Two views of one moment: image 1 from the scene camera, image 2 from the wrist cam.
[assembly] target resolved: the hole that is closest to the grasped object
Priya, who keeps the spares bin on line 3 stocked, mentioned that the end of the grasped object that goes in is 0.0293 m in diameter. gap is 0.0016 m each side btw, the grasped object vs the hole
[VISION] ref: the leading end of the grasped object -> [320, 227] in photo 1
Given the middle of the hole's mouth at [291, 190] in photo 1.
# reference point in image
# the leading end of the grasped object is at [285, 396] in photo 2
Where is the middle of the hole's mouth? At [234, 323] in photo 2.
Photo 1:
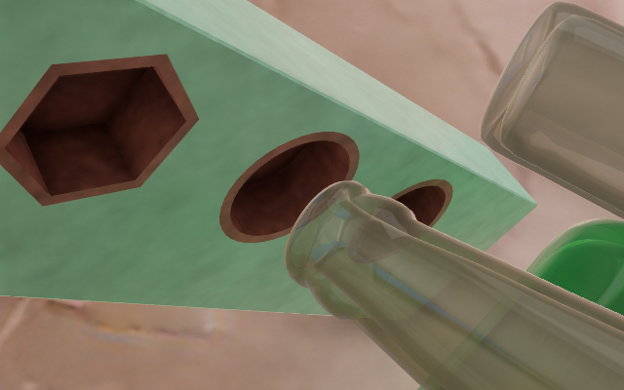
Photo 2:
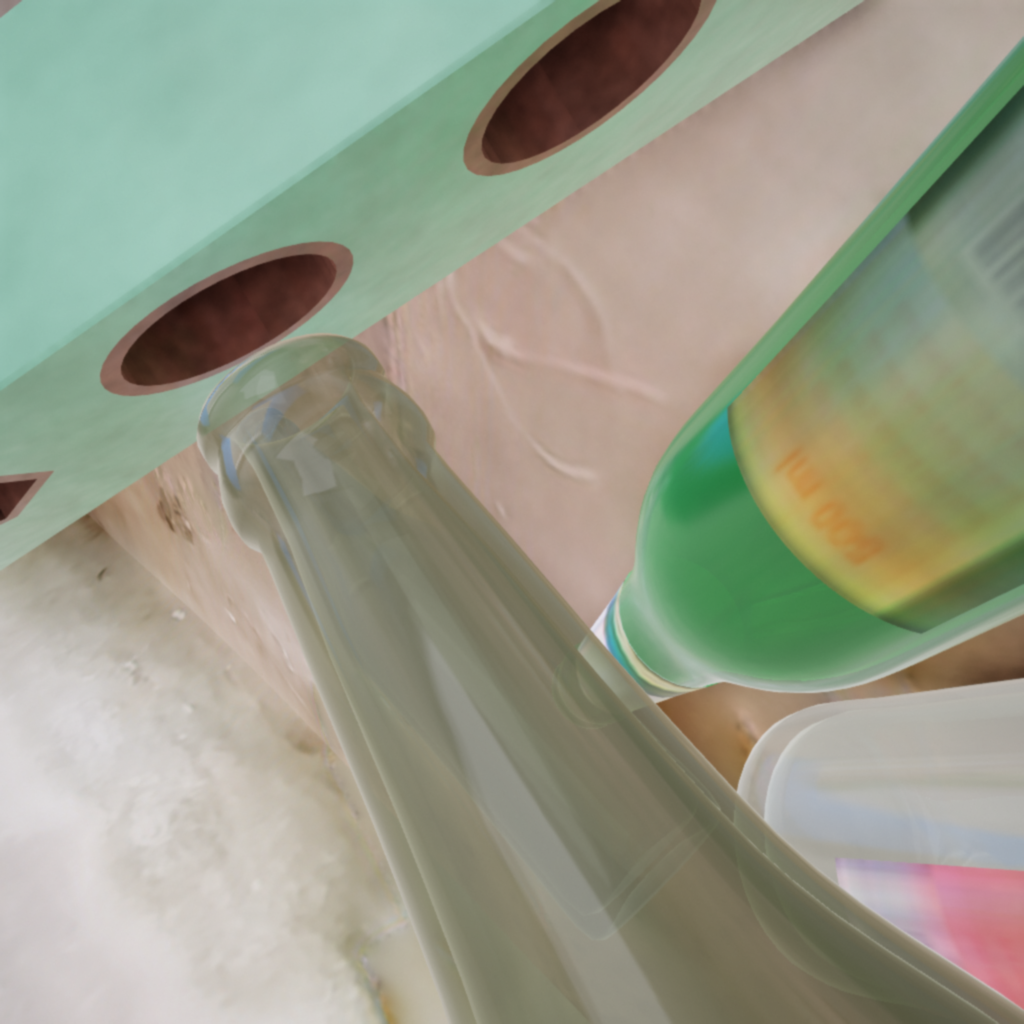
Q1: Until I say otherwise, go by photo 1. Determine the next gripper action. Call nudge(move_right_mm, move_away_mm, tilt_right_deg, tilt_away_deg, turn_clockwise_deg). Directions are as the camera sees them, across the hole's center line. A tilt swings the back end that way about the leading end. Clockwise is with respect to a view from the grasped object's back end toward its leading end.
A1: nudge(-0.8, -0.6, -20, 2, 0)

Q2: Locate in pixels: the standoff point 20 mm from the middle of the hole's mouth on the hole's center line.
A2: [334, 253]

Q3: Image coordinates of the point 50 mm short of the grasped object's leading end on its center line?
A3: [506, 353]

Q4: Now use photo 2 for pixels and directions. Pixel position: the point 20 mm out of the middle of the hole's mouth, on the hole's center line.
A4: [310, 446]

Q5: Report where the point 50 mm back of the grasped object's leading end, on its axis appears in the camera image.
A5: [477, 702]

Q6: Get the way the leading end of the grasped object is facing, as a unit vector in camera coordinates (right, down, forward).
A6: [-0.55, -0.79, 0.29]

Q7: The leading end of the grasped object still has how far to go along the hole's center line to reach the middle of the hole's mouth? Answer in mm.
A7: 12.3 mm

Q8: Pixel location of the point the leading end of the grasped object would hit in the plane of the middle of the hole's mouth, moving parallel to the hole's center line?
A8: [237, 319]

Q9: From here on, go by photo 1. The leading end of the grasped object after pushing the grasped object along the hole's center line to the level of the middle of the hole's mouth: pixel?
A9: [295, 189]
